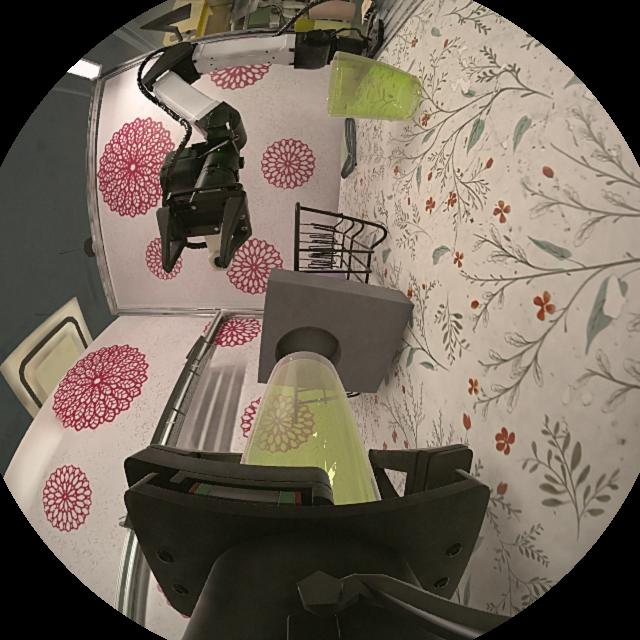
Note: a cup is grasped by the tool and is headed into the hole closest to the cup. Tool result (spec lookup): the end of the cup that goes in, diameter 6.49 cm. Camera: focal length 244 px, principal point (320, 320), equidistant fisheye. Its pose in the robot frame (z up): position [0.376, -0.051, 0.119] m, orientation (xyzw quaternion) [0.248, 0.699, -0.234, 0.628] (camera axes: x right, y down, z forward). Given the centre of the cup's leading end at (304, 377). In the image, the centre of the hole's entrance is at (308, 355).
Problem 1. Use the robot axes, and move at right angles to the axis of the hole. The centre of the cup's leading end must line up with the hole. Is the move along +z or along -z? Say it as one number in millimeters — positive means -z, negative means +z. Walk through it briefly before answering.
Move right ≈ 5.2 mm, along [-0.07, -0.03, -1.00]
Move farther from the camera ≈ 0.1 mm, along [0.93, 0.36, -0.07]
z: 5.2 × -1.0 + 0.1 × -0.07 = -5.2 mm
Answer: +5.2

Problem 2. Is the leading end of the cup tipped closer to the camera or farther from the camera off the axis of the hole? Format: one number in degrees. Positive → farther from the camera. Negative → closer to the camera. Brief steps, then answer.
Leading end at (304, 377)
50 mm back along its center line: (304, 417)
If it were straight, that would be at (306, 420)
The difference has a component of 3.5 px closer to the camera
At about 0.78 px/mm, that's 3.5 / 0.78 = 4.5 mm
Its tail end leans asin(4.5 / 50) = 5° that way, so its leading end points farther from the camera
Answer: +5

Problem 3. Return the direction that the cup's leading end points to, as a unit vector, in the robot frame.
[0.44, -0.90, -0.03]

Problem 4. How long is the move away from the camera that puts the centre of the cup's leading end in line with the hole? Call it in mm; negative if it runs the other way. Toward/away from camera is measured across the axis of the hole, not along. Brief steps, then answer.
Leading end at (304, 377), hole at (308, 355)
Gap along the axis ≈ 34.5 mm
Pushed straight in, it lands at (303, 355)
Its miss has a component of 0.1 px closer to the camera
Scale that way ≈ 0.77 px/mm
Offset = 0.1 / 0.77 = 0.1 mm
Answer: +0.1

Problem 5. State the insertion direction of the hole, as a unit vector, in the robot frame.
[0.36, -0.93, 0.00]

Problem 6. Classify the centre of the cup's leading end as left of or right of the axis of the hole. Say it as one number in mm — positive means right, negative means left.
-5.2

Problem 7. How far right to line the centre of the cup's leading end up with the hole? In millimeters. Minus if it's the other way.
+5.2

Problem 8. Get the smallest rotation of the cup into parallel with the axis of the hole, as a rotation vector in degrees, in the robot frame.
[-1, -1, -5]

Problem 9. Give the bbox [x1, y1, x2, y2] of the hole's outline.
[274, 326, 341, 379]

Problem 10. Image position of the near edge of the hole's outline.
(306, 326)

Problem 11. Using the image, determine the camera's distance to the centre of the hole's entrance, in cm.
25.4 cm

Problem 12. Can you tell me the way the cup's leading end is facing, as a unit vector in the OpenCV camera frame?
[-0.06, -0.40, 0.91]
